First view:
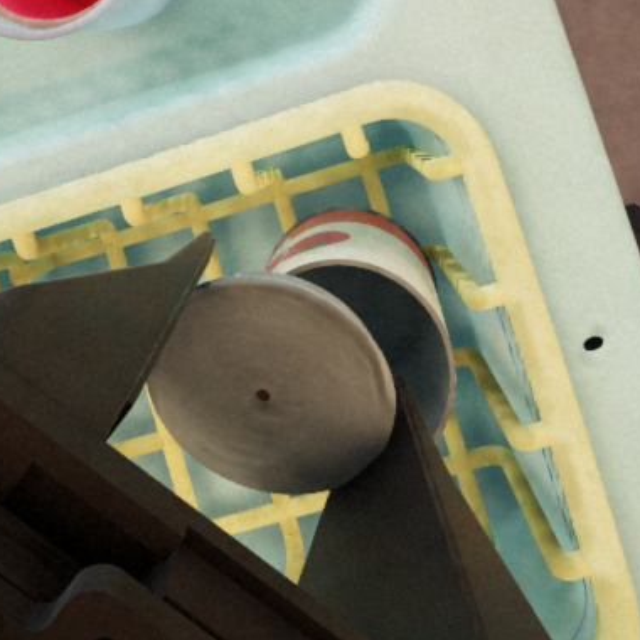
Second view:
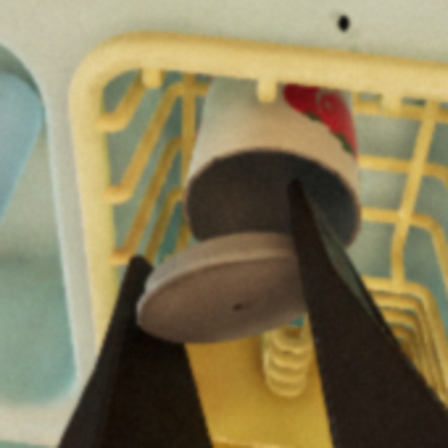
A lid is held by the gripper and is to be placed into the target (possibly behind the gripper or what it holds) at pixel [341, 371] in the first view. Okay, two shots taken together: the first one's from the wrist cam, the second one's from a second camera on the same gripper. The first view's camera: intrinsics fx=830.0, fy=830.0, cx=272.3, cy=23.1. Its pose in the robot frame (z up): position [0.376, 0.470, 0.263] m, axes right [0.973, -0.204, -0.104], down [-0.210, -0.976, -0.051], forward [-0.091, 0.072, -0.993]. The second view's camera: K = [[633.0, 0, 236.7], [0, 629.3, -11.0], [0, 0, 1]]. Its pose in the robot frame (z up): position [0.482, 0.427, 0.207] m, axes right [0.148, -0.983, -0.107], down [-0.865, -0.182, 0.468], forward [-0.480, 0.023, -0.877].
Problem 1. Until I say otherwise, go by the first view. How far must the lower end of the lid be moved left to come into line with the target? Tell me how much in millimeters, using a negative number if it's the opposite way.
-12.9

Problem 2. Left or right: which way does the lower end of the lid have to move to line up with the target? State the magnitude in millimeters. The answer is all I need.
right, 12.9 mm

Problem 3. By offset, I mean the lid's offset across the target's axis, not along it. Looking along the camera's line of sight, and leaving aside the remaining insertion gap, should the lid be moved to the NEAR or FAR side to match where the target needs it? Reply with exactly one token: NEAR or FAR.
FAR

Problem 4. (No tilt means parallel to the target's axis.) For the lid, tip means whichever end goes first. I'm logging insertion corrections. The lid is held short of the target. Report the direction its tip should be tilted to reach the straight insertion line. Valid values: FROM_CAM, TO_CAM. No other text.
FROM_CAM

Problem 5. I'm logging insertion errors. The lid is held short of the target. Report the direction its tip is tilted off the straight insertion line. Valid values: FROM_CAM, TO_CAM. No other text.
TO_CAM
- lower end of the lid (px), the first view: [273, 366]
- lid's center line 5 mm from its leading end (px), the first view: [267, 385]
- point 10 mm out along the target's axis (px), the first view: [340, 391]
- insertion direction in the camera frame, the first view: [0.10, 0.05, 0.99]
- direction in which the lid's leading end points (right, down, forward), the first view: [0.23, -0.29, 0.93]
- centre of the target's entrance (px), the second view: [270, 213]
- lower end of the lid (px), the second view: [232, 274]
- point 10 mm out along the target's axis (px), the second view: [267, 246]
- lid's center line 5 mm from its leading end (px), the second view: [235, 295]
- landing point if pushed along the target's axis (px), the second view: [236, 238]
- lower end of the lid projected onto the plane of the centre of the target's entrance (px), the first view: [279, 347]

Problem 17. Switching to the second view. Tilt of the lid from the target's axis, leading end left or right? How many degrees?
left, 16.9°

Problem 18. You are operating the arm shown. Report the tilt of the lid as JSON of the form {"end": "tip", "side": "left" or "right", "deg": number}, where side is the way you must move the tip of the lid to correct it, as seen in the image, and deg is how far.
{"end": "tip", "side": "right", "deg": 16.9}
